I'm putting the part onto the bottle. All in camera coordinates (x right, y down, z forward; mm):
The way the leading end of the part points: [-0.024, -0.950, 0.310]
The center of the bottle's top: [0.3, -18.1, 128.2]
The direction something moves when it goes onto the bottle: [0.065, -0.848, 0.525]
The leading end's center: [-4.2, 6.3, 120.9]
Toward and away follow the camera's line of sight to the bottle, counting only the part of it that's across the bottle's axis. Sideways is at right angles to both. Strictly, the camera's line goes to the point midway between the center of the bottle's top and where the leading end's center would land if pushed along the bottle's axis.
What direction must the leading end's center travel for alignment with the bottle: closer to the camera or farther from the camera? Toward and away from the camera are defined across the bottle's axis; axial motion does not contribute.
closer
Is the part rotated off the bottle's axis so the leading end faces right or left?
left
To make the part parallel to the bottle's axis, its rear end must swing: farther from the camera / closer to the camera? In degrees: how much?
13° closer
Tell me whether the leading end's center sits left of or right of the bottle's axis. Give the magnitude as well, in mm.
2.5 mm left
